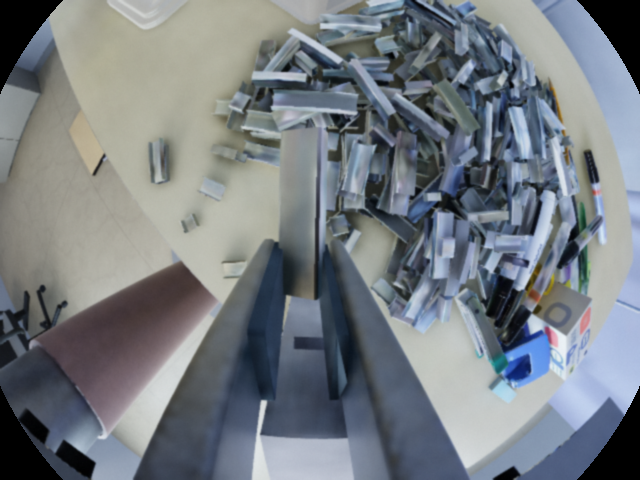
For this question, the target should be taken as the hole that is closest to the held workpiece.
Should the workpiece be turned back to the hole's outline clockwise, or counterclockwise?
counterclockwise
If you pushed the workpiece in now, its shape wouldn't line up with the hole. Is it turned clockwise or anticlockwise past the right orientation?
It's turned clockwise past it.
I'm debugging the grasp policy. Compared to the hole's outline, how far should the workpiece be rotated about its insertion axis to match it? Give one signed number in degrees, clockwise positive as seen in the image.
-21°
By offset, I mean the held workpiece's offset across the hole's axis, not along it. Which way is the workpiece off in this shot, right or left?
It's off to the left.
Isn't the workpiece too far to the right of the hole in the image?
No
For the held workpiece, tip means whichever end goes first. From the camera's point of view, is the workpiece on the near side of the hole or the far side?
The near side.
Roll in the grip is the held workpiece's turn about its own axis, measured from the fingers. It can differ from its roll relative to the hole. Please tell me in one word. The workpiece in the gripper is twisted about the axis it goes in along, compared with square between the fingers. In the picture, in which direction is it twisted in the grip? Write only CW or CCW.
CW
